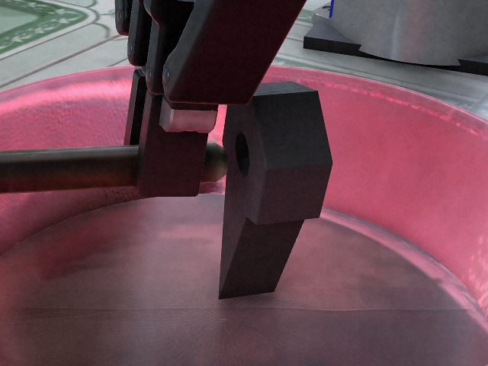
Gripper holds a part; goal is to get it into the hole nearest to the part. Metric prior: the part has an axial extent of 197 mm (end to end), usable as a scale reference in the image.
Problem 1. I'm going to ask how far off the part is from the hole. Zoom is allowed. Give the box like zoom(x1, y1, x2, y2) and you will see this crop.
zoom(50, 20, 280, 250)
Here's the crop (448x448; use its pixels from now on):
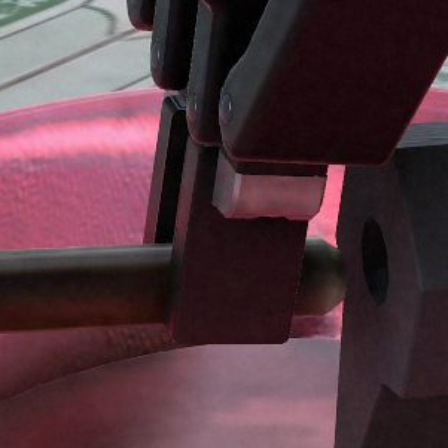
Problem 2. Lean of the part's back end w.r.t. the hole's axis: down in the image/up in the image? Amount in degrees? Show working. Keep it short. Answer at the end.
Leading end at x=345, y=275
50 mm back along its center line: x=82, y=288
If it were straight, that would be at x=81, y=301
The difference has a component of 13.4 px up in the image
At about 5.53 px/mm, that's 13.4 / 5.53 = 2.4 mm
Its back end leans asin(2.4 / 50) = 3° that way, so its leading end points down in the image
So: Up, 3°
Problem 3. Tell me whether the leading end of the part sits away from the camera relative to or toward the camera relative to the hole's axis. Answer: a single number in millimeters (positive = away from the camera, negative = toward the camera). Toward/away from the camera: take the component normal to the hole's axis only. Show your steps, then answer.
Leading end at x=345, y=275, hole at x=374, y=261
Gap along the axis ≈ 6.2 mm
Pushed straight in, it lands at x=377, y=272
Its miss has a component of 1.4 px toward the camera
Scale that way ≈ 1.52 px/mm
Offset = 1.4 / 1.52 = 0.9 mm
So: -0.9
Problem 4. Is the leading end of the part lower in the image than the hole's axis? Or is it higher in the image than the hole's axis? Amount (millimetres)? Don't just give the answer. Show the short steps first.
Leading end at x=345, y=275, hole at x=374, y=261
Gap along the axis ≈ 6.2 mm
Pushed straight in, it lands at x=377, y=272
Its miss has a component of 11.5 px down in the image
Scale that way ≈ 5.27 px/mm
Offset = 11.5 / 5.27 = 2.2 mm
So: Lower, 2.2 mm
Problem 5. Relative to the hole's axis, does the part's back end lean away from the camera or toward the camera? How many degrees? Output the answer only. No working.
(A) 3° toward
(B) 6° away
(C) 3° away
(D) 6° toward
A
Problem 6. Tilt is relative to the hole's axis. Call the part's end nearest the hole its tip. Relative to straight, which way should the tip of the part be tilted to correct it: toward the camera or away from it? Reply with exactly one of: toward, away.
toward
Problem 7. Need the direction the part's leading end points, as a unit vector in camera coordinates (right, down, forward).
[0.94, -0.05, 0.34]
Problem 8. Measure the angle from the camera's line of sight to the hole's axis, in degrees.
73°
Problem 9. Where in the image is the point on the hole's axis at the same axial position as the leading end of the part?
x=343, y=264
